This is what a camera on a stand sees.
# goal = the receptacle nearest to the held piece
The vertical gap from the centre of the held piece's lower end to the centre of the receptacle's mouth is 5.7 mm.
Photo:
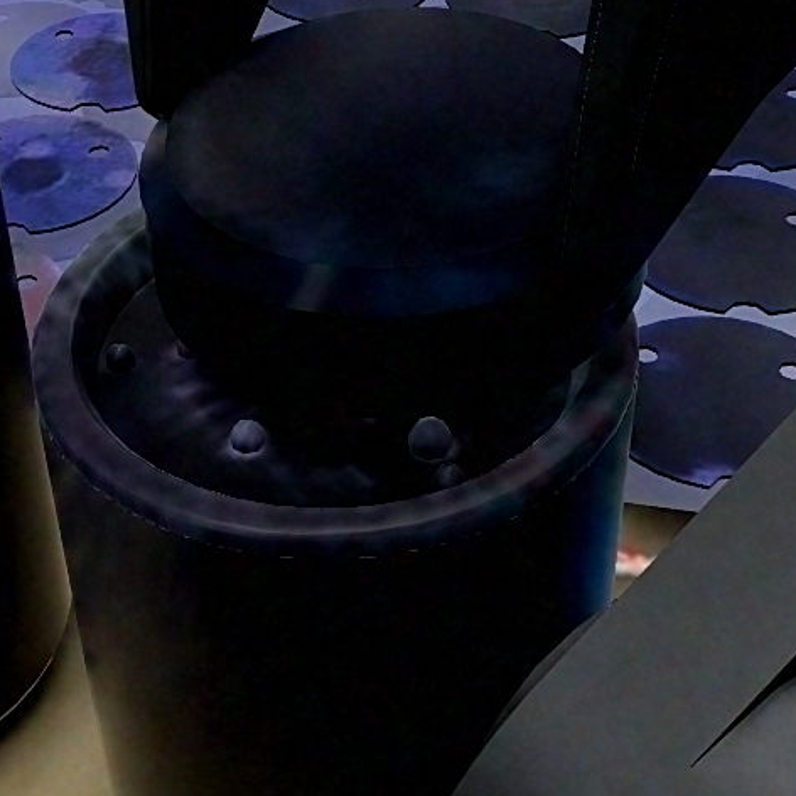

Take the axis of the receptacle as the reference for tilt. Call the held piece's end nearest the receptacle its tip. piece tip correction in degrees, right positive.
-2.2
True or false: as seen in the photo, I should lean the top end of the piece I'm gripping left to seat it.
False
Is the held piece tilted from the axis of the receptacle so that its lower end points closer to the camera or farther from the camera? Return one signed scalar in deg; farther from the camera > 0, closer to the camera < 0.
+1.9
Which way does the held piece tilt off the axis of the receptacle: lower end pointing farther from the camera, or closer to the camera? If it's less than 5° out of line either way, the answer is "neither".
neither
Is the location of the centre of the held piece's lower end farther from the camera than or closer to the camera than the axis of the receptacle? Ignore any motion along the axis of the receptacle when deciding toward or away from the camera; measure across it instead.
Farther
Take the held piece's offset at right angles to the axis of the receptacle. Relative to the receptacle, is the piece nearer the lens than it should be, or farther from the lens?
Farther
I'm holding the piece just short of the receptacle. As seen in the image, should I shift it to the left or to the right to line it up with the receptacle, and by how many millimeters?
To the left, 8.2 mm
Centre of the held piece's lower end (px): (397, 248)
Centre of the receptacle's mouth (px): (330, 318)
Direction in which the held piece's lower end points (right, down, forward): [0.11, 0.75, 0.65]
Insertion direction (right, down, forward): [0.07, 0.78, 0.63]
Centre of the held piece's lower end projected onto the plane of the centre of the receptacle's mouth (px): (397, 285)
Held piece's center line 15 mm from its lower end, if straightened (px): (396, 142)
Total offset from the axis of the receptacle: 10.2 mm
